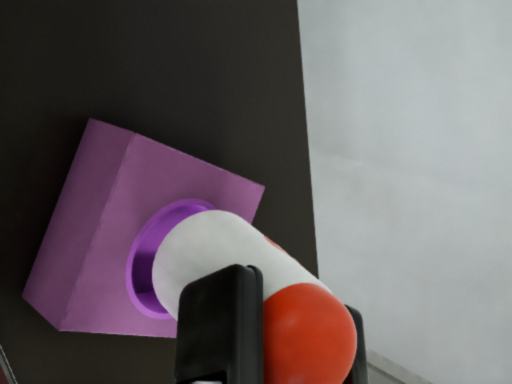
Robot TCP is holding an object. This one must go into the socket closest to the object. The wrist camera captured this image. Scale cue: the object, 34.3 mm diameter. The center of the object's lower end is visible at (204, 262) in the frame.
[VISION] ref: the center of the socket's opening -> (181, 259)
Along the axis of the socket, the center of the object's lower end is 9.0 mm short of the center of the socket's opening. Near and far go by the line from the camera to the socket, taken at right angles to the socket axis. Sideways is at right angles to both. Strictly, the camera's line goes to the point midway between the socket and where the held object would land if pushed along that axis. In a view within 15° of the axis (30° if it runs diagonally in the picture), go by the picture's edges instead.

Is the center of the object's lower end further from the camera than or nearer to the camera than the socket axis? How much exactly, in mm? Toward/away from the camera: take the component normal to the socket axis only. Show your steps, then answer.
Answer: Leading end at (204, 262), socket at (181, 259)
Gap along the axis ≈ 9.0 mm
Pushed straight in, it lands at (186, 252)
Its miss has a component of 1.1 px further from the camera
Scale that way ≈ 2.35 px/mm
Offset = 1.1 / 2.35 = 0.5 mm
Final answer: Further, 0.5 mm
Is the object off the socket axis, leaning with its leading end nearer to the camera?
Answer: No
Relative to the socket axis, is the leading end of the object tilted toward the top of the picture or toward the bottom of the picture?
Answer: Up
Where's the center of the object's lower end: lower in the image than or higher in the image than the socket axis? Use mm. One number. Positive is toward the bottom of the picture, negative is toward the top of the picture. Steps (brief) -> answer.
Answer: Leading end at (204, 262), socket at (181, 259)
Gap along the axis ≈ 9.0 mm
Pushed straight in, it lands at (186, 252)
Its miss has a component of 8.2 px toward the top of the picture
Scale that way ≈ 3.29 px/mm
Offset = 8.2 / 3.29 = 2.5 mm
Final answer: -2.5
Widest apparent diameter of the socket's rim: 116 px
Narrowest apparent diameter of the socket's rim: 83 px
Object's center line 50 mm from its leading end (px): (302, 349)
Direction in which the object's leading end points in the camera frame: [-0.51, -0.28, 0.81]
